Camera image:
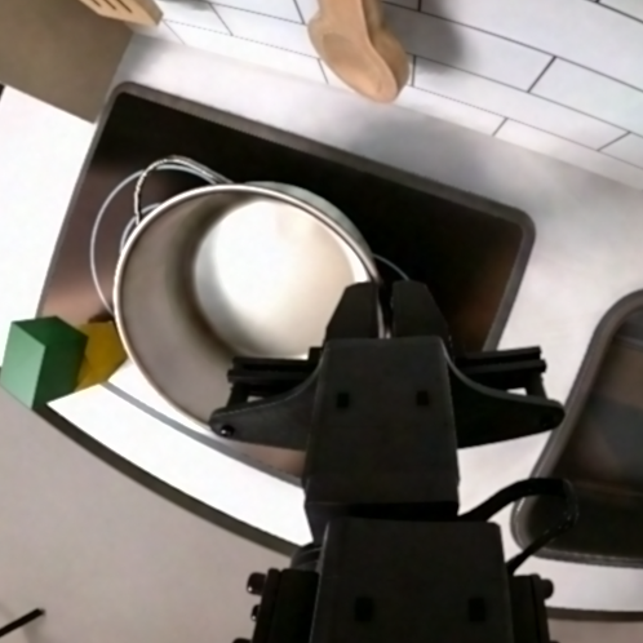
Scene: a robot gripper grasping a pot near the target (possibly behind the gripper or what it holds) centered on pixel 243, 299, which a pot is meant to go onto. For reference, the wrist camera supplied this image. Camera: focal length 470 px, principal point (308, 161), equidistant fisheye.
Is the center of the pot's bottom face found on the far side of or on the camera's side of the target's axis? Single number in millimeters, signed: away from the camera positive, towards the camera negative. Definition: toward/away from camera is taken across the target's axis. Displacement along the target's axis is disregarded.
-23
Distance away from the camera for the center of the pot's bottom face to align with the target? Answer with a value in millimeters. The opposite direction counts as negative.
23
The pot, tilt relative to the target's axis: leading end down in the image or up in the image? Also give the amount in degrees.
Up, 16 degrees
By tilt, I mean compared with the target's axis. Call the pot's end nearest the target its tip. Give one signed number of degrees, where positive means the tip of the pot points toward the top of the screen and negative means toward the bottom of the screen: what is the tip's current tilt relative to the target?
16
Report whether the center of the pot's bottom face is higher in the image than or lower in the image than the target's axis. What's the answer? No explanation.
Higher
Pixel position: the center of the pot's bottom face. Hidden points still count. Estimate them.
(272, 285)
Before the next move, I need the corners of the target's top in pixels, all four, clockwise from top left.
(118, 89), (526, 226), (404, 515), (36, 333)
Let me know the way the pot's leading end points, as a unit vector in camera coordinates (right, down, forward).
[0.16, -0.11, 0.98]
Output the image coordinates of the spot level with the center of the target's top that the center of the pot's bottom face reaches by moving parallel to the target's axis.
(280, 282)
